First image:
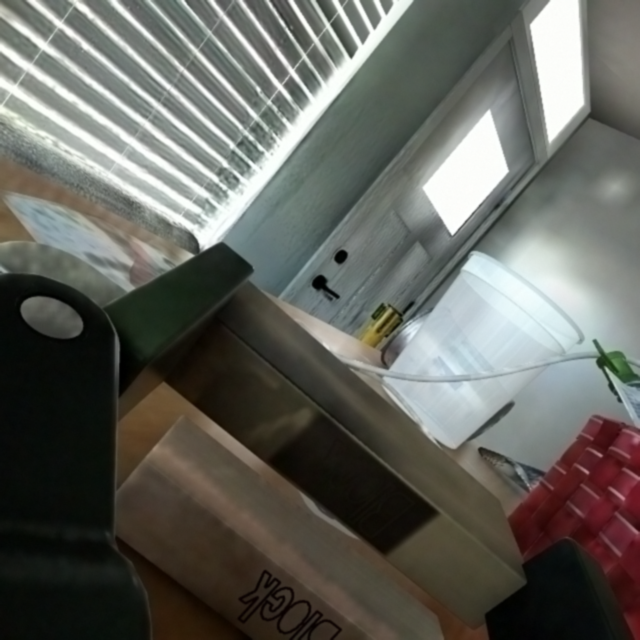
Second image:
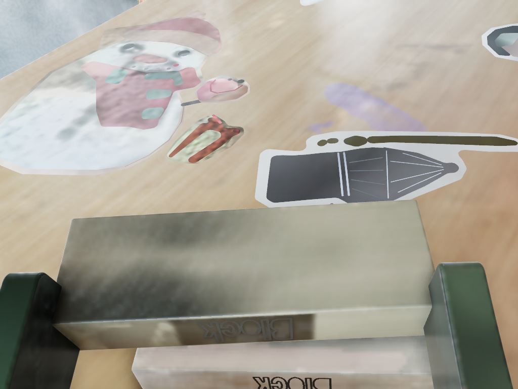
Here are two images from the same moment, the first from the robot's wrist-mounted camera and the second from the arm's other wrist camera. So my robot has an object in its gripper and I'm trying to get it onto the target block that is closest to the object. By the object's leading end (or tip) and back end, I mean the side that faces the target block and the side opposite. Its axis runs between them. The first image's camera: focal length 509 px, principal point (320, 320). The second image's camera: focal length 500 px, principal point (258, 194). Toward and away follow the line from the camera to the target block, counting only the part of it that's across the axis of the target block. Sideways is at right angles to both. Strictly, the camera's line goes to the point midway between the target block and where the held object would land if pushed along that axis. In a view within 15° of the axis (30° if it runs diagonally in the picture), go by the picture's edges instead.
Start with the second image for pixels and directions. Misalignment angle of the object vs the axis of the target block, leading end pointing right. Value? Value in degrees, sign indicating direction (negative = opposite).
-1

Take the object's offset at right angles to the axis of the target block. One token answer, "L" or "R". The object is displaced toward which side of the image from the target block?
L

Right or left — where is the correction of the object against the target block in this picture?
Right

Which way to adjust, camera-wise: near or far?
Near.

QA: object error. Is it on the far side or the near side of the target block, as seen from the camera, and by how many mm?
Far side, 1.1 mm

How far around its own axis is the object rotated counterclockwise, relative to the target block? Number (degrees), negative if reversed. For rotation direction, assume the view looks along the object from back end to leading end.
5

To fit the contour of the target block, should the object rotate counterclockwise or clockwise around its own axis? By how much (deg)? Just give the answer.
Clockwise, 5 deg

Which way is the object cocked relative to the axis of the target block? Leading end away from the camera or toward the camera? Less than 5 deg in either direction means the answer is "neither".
Away

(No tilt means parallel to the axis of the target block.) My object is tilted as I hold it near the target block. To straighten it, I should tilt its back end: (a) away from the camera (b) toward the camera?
a
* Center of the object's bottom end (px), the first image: (328, 470)
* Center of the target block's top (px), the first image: (312, 548)
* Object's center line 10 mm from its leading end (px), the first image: (364, 438)
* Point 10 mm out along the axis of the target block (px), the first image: (344, 513)
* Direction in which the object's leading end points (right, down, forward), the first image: [-0.67, 0.69, 0.28]
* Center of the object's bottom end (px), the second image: (247, 290)
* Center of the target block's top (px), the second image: (290, 325)
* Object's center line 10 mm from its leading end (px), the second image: (243, 268)
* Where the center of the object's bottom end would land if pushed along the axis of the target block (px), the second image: (255, 326)
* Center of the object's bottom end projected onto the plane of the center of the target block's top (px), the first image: (279, 524)

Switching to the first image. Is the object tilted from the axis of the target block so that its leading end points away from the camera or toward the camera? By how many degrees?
Away, 8 deg
